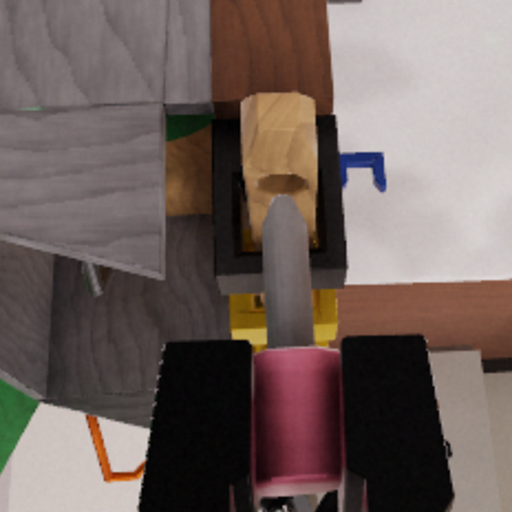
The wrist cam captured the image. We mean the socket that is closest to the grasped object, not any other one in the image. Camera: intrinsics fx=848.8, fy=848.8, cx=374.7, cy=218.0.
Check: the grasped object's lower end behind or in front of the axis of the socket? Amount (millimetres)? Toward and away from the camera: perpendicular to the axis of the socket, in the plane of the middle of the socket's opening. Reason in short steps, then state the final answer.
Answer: Leading end at (282, 196), socket at (281, 185)
Gap along the axis ≈ 5.4 mm
Pushed straight in, it lands at (280, 154)
Its miss has a component of 30.9 px toward the viewer
Scale that way ≈ 3.52 px/mm
Offset = 30.9 / 3.52 = 8.8 mm
Answer: 8.8 mm in front
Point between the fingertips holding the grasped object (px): (295, 373)
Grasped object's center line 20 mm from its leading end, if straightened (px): (290, 371)
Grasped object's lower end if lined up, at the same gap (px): (283, 224)
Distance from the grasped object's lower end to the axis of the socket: 8.8 mm
